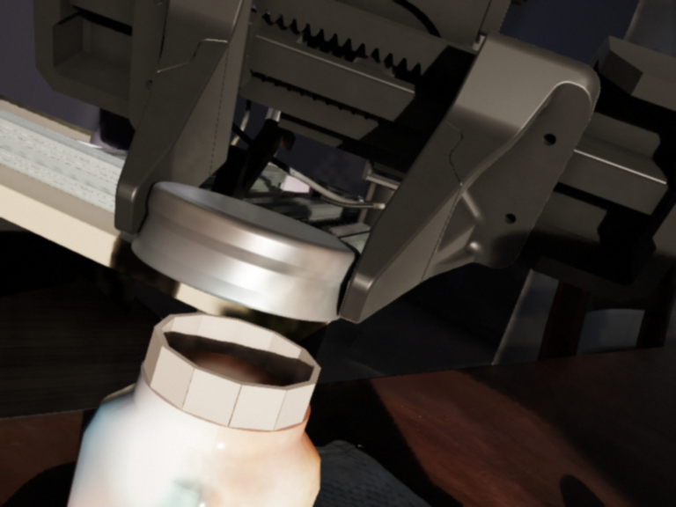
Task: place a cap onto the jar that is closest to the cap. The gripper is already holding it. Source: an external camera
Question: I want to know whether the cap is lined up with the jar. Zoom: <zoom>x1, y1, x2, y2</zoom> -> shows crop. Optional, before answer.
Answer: <zoom>10, 80, 400, 470</zoom>
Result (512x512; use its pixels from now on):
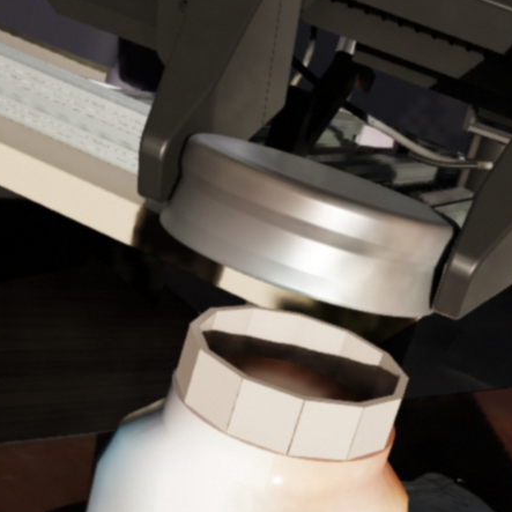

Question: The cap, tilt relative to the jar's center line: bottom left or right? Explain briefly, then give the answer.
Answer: Bottom at (301, 261)
10 mm back along its center line: (323, 198)
If it were straight, that would be at (321, 198)
The difference has a component of 1.8 px right
At about 6.92 px/mm, that's 1.8 / 6.92 = 0.3 mm
Its back end leans asin(0.3 / 10) = 2° that way, so its bottom points left
Answer: left

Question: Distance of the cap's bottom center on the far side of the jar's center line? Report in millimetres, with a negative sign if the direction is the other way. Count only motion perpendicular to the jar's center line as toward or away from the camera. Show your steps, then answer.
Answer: Bottom at (301, 261), jar at (302, 351)
Gap along the axis ≈ 16.7 mm
Pushed straight on, it lands at (269, 363)
Its miss has a component of 20.9 px toward the camera
Scale that way ≈ 2.4 px/mm
Offset = 20.9 / 2.4 = 8.7 mm
Answer: -8.7

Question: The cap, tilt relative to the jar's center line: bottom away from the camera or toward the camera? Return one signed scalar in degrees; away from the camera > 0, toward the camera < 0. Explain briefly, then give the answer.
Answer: If it were straight, the cap would be seen about 74° from end-on
It's seen about 79° from end-on
Its back end leans 79 - 74 = 5° away from the camera, so its bottom points toward the camera
Answer: -5
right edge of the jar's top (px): (408, 383)
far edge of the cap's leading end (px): (310, 239)
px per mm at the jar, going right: 6.3
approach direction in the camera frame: [-0.32, 0.93, 0.20]
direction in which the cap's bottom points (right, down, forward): [-0.34, 0.93, 0.11]
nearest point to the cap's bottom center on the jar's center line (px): (333, 255)
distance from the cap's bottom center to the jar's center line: 9.7 mm
